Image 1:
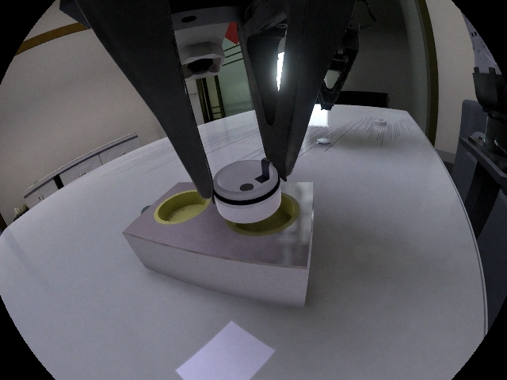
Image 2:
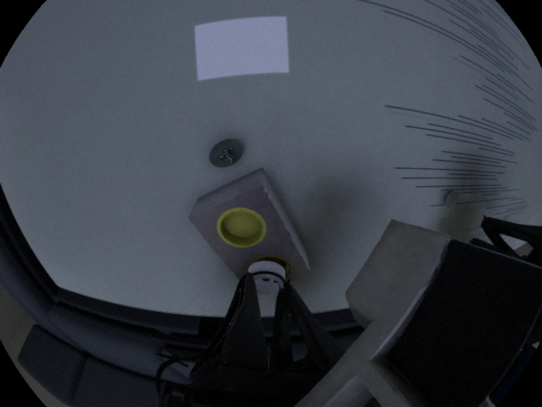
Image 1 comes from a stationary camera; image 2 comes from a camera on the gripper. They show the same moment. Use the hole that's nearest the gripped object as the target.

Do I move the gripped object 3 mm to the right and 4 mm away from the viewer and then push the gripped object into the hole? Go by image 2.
No. Tilt the gripped object's rear end 4.3° to the right and 6.6° toward the viewer, pivoting on its leading end. Then make that move, and push it straight in.
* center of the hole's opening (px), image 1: (261, 210)
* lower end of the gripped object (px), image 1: (248, 200)
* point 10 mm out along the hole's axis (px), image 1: (258, 189)
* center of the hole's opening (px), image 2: (270, 269)
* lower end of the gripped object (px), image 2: (266, 271)
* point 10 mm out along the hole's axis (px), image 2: (270, 279)
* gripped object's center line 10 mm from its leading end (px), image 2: (265, 282)
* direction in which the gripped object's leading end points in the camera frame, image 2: [0.04, -0.59, 0.80]
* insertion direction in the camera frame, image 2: [-0.03, -0.50, 0.87]
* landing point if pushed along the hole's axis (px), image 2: (266, 266)
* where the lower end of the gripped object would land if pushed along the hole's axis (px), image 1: (250, 210)
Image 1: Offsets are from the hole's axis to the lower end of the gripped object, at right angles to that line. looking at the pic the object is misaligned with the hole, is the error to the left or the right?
to the left
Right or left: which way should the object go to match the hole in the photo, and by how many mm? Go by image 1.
Right, 5 mm
